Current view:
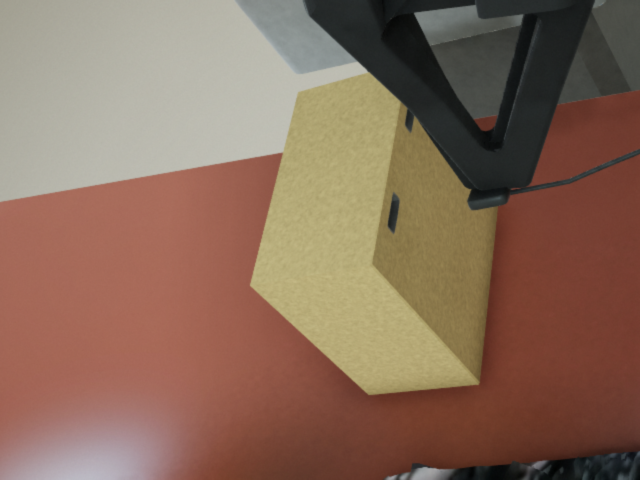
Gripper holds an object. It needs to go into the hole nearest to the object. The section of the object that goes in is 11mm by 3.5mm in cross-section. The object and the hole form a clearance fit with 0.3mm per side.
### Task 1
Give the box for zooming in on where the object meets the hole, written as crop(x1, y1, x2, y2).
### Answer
crop(310, 30, 610, 330)
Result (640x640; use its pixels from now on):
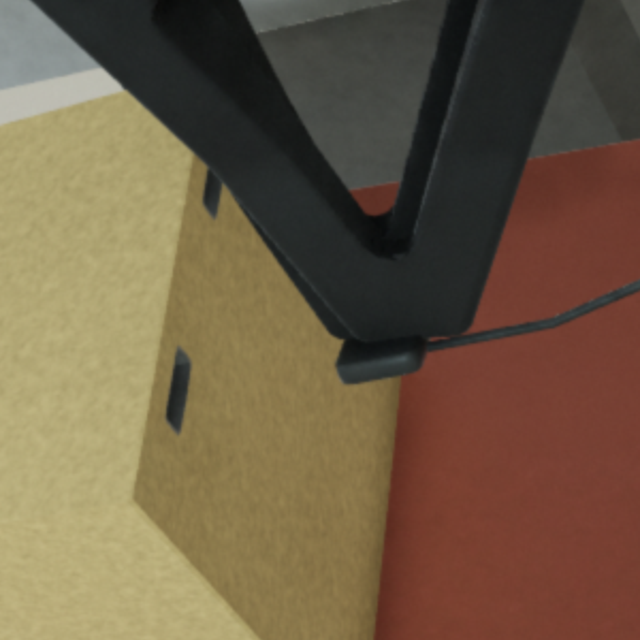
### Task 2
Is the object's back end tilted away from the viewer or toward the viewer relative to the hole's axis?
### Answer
Away
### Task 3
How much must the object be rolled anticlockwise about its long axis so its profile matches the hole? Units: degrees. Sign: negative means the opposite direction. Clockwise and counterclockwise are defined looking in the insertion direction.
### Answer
+22
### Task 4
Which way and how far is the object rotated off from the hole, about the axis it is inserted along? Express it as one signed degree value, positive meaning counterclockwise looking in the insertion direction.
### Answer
-22°
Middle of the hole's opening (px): (178, 390)
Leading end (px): (343, 356)
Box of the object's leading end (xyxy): [330, 323, 356, 389]
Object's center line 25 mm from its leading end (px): (535, 318)
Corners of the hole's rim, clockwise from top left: (177, 346), (191, 364), (180, 434), (165, 417)
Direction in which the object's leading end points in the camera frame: [-0.87, 0.17, 0.47]
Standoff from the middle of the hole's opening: 23.9 mm
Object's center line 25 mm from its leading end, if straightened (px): (532, 319)
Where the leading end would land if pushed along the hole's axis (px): (178, 388)
